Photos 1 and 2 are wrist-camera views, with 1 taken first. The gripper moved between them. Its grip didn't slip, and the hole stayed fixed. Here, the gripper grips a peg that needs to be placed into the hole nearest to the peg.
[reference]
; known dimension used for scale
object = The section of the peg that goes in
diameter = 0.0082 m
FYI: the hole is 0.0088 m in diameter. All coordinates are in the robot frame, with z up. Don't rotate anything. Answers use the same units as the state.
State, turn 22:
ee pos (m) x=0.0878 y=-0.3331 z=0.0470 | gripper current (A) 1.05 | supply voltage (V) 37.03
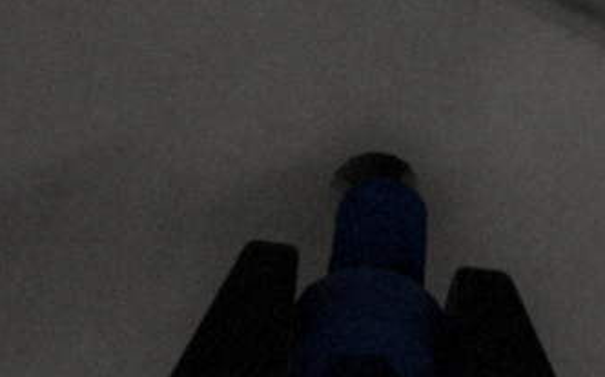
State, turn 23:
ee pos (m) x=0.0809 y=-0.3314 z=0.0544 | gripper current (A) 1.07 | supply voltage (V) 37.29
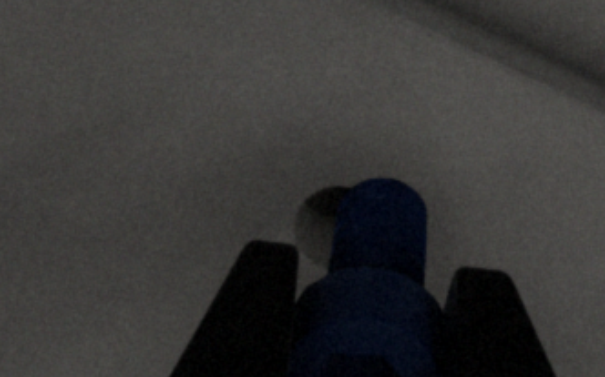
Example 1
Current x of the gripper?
0.0809 m

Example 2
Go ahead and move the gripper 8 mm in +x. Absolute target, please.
x=0.0889 y=-0.3314 z=0.0544

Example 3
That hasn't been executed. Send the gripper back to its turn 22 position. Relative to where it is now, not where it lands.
x=0.0069 y=-0.0017 z=-0.0074
